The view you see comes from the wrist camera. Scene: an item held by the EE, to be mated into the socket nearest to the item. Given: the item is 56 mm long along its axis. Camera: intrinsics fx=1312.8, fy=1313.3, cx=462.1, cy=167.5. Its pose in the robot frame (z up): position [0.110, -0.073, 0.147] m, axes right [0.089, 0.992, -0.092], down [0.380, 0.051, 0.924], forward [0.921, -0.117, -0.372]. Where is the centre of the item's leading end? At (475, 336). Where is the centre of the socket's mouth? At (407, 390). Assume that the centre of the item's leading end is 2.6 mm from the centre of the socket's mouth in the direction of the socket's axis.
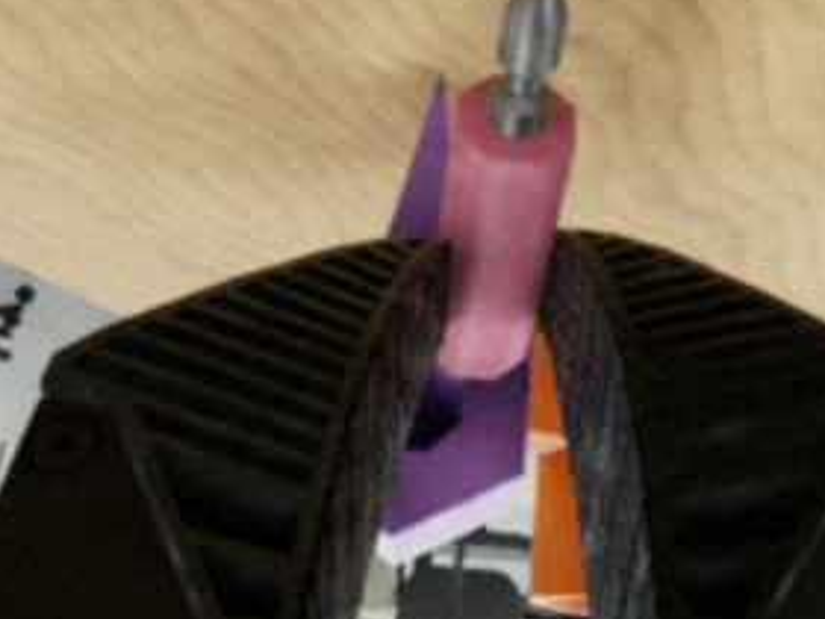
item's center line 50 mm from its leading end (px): (533, 26)
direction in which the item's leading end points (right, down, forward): [-0.10, 0.66, 0.75]
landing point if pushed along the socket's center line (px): (474, 341)
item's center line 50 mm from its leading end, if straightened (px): (501, 186)
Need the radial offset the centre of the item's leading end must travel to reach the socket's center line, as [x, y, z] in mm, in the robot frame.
[-0.9, -7.5, 6.7]
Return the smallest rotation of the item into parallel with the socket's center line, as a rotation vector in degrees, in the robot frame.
[2, 20, 2]
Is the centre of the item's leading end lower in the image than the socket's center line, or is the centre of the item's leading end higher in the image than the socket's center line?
higher
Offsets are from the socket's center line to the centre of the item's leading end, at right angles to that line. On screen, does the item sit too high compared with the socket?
Yes
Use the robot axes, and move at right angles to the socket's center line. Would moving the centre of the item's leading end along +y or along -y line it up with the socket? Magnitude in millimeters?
-y, 7.5 mm
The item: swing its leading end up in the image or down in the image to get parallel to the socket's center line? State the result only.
up
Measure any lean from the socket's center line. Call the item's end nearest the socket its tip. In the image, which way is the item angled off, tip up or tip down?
Tip down
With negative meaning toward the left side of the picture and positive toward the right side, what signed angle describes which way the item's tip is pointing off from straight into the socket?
-4°
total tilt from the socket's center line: 20 deg
